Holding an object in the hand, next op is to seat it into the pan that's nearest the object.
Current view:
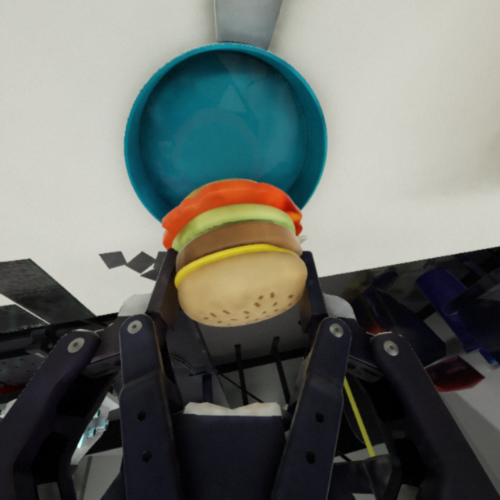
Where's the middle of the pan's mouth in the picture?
(233, 176)
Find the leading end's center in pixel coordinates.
(228, 213)
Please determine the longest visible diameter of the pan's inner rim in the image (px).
198
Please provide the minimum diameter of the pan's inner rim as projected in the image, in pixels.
191
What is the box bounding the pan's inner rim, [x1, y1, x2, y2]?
[128, 48, 323, 242]
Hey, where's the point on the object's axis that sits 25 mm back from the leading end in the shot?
(235, 248)
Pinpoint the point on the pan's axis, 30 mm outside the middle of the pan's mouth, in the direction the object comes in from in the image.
(242, 207)
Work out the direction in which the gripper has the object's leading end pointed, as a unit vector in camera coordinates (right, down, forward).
[-0.20, -0.87, 0.45]
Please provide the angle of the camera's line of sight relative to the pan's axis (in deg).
30
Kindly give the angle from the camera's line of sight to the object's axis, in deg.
53
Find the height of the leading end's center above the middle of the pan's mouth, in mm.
11.1
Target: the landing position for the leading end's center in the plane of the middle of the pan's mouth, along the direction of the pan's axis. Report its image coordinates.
(226, 202)
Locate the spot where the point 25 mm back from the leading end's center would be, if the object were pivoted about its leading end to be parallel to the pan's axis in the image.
(234, 242)
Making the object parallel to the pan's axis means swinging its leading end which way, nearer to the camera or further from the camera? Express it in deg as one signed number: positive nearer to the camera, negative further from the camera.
-14
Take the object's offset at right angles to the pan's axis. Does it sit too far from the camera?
Yes.
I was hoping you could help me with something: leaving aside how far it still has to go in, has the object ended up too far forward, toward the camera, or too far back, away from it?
back
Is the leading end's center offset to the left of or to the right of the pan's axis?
left
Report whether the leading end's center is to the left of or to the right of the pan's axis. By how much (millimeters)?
8.3 mm left
